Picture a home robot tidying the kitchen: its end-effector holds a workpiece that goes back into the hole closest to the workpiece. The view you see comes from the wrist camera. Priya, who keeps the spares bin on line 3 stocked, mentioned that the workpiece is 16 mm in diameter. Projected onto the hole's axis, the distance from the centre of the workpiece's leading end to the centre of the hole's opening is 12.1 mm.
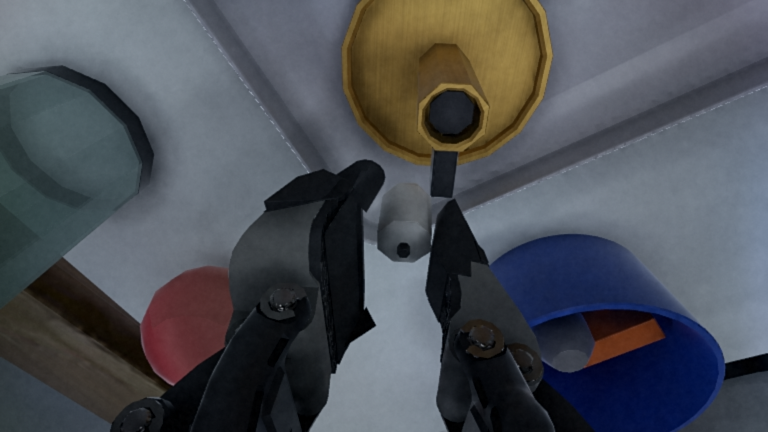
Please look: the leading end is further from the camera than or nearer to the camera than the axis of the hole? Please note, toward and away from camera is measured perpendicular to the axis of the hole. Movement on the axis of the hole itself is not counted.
Further

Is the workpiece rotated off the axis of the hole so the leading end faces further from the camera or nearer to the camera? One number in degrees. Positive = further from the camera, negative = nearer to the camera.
-4.9

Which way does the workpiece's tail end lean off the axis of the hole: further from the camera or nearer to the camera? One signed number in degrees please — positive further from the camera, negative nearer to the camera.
4.9

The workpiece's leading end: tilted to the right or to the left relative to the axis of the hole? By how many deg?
Right, 0.8 degrees

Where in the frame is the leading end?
x=406, y=200

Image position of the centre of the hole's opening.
x=452, y=118

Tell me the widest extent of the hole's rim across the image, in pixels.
60 px

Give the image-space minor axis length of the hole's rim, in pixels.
55 px

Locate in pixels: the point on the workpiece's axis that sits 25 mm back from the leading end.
x=403, y=249

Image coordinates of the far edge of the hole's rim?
x=452, y=146

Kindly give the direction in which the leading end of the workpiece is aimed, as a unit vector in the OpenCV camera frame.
[0.08, -0.60, 0.79]

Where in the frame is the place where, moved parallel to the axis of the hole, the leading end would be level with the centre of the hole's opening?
x=407, y=183

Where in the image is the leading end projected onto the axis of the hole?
x=454, y=132

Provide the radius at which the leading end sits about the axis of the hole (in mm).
28.2 mm
